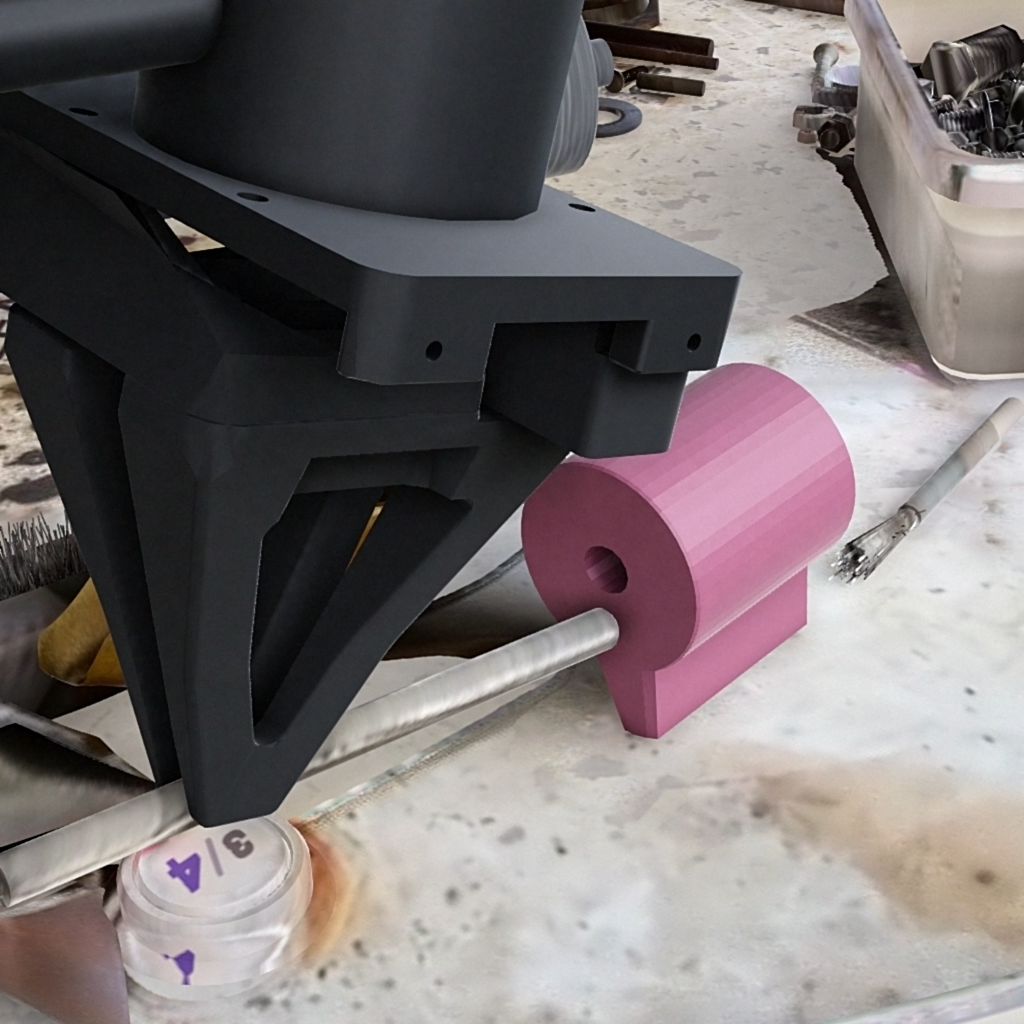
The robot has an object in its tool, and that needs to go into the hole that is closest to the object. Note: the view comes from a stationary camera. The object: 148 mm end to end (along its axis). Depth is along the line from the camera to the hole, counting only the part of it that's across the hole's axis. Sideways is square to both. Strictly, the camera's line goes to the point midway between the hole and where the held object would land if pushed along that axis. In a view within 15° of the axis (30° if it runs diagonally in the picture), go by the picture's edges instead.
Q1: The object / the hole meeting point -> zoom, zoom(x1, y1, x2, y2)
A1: zoom(470, 520, 760, 810)
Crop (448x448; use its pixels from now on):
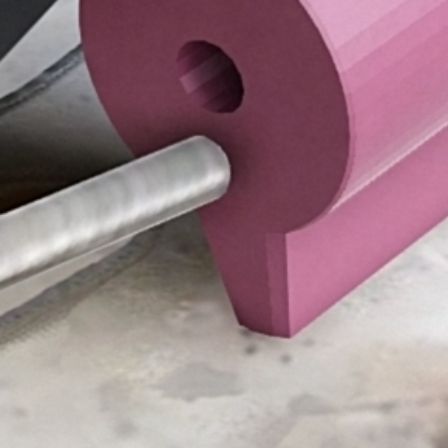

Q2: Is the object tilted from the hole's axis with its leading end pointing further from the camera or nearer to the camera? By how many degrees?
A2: 2.1° nearer

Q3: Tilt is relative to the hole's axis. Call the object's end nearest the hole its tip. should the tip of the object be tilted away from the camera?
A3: yes
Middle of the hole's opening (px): (209, 77)
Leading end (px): (215, 163)
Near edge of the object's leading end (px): (231, 152)
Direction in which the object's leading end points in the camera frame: [0.77, -0.27, 0.57]
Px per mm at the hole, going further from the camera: 5.6
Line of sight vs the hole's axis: 50.2°
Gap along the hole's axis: 3.5 mm
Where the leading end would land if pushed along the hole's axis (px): (234, 150)
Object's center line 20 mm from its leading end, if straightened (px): (100, 244)
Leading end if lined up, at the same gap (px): (190, 90)
